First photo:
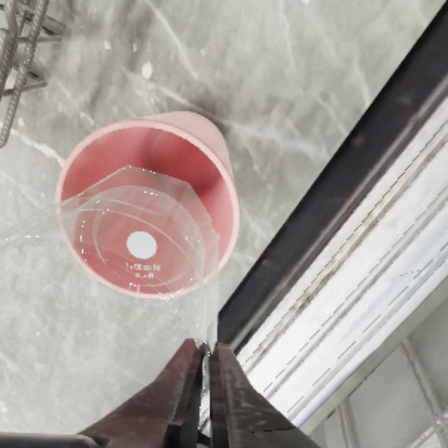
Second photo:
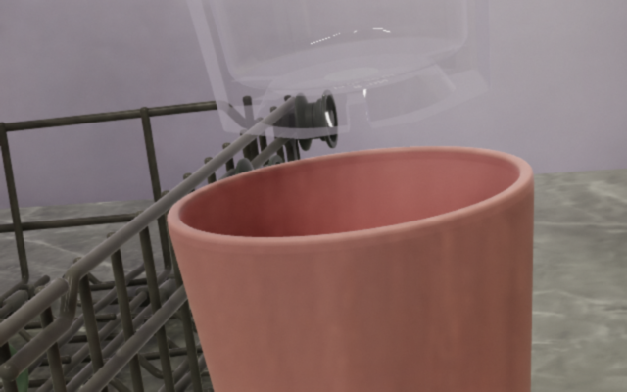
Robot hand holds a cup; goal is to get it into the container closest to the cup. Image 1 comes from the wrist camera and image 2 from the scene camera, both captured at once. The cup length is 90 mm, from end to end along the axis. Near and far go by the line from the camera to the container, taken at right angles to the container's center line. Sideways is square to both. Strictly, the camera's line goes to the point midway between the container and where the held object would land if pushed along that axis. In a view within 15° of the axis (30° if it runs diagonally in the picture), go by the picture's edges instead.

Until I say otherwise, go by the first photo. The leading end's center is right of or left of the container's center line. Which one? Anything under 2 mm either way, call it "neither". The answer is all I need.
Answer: right

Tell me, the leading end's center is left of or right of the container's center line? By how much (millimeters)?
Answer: right, 4.6 mm

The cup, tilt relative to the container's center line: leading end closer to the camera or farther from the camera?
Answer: closer

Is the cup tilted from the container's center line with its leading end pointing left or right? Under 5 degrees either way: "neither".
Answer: neither

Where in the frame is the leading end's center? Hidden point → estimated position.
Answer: (145, 239)

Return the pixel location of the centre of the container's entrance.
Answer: (146, 217)

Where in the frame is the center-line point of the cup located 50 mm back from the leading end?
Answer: (111, 297)

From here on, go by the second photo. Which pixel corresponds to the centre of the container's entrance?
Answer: (348, 187)

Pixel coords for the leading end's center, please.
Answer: (355, 100)

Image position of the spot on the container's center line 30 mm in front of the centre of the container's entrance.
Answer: (332, 64)

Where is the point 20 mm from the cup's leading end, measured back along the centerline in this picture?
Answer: (342, 16)

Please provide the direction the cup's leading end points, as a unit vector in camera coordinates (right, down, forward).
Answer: [0.15, 0.95, 0.28]

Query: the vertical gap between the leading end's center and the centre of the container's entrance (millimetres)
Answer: 21.1 mm

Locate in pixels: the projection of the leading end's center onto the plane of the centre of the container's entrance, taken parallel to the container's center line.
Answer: (366, 186)

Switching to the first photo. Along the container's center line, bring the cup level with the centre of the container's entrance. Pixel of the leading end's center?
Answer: (154, 222)

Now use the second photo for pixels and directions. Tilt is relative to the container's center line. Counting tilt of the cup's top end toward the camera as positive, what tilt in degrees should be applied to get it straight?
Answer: -3.5°

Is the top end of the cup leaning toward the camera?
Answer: Yes
